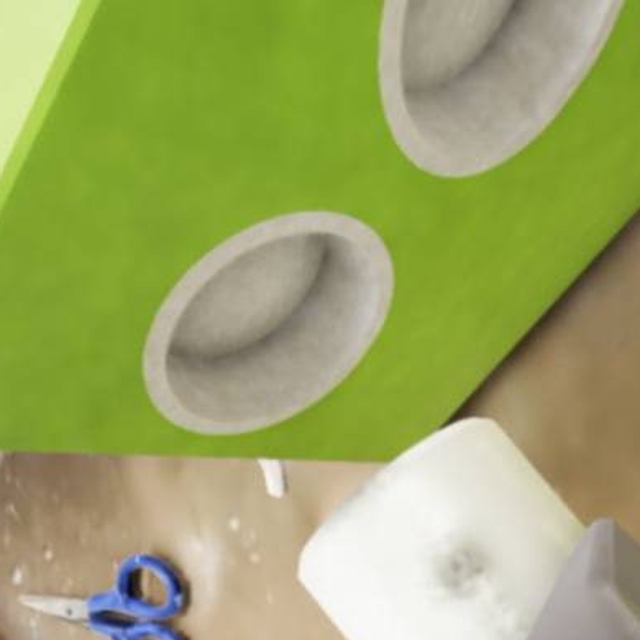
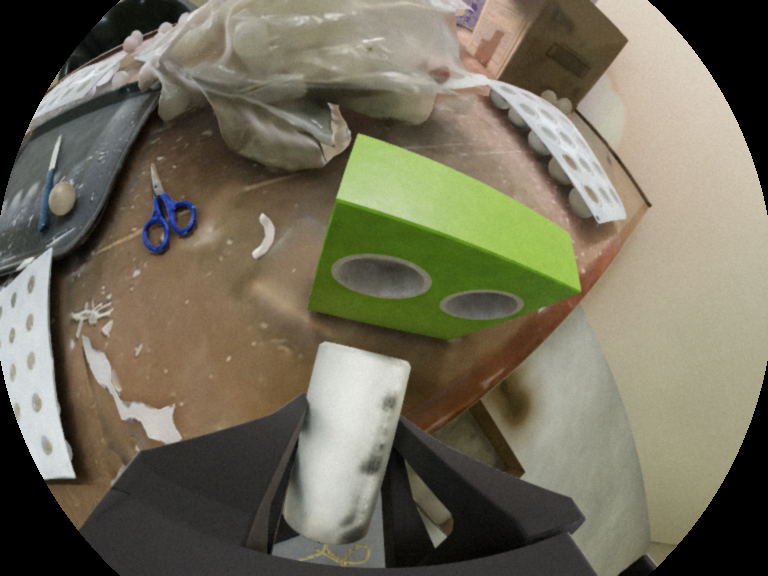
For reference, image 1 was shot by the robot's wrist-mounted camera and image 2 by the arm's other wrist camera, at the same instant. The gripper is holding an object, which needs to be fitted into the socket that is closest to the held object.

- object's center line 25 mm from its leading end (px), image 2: (350, 417)
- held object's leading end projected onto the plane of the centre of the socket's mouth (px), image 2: (377, 278)
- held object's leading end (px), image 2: (365, 352)
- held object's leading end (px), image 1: (393, 493)
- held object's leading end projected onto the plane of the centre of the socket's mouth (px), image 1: (274, 345)

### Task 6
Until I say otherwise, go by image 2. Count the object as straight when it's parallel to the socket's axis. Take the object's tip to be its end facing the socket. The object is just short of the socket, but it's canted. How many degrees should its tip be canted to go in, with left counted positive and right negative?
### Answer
+5°

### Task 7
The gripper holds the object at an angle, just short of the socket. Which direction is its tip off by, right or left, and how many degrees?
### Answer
Right, 5 degrees
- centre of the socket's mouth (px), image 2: (380, 279)
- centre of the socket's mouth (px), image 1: (282, 337)

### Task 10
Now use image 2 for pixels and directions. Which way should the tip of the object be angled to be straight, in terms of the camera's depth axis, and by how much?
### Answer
Away from the camera, 7°
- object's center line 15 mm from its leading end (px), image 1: (462, 577)
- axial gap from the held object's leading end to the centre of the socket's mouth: 2.98 cm
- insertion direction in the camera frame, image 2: [0.13, -0.91, 0.39]
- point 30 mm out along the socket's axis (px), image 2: (370, 354)

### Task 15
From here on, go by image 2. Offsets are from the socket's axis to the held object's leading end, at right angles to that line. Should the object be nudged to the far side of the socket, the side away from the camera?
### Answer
Yes
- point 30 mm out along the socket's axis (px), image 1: (403, 486)

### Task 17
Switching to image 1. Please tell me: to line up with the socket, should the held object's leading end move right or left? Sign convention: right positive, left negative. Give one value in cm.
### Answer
0.17

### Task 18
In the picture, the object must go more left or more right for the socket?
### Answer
More right
